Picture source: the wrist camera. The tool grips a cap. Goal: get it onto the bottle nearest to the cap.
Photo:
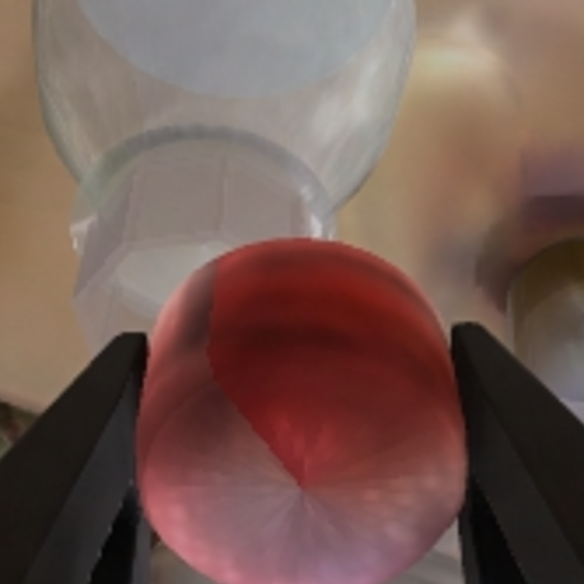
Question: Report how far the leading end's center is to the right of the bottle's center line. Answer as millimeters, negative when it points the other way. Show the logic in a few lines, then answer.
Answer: Leading end at [300, 366], bottle at [194, 323]
Gap along the axis ≈ 4.4 mm
Pushed straight on, it lands at [299, 335]
Its miss has a component of 105.1 px to the right
Scale that way ≈ 9.13 px/mm
Offset = 105.1 / 9.13 = 11.5 mm
Answer: 11.5

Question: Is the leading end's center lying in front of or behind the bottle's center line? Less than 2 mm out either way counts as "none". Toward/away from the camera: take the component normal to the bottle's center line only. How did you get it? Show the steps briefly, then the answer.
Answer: Leading end at [300, 366], bottle at [194, 323]
Gap along the axis ≈ 4.4 mm
Pushed straight on, it lands at [299, 335]
Its miss has a component of 8.9 px away from the viewer
Scale that way ≈ 6.59 px/mm
Offset = 8.9 / 6.59 = 1.4 mm
Answer: none

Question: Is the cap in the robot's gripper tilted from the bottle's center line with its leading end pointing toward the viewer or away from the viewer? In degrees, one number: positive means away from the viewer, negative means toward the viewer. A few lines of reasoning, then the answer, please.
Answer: Leading end at [300, 366]
10 mm back along its center line: [302, 433]
If it were straight, that would be at [301, 442]
The difference has a component of 8.8 px toward the viewer
At about 6.8 px/mm, that's 8.8 / 6.8 = 1.3 mm
Its tail end leans asin(1.3 / 10) = 7° that way, so its leading end points away from the viewer
Answer: 7

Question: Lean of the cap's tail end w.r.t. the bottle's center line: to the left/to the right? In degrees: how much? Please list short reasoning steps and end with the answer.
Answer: Leading end at [300, 366]
10 mm back along its center line: [302, 433]
If it were straight, that would be at [301, 442]
The difference has a component of 0.3 px to the right
At about 10.12 px/mm, that's 0.3 / 10.12 = 0.0 mm
Its tail end leans asin(0.0 / 10) = 0° that way
Answer: 0°

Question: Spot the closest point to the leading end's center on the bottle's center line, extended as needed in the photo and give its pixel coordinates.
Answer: [192, 353]
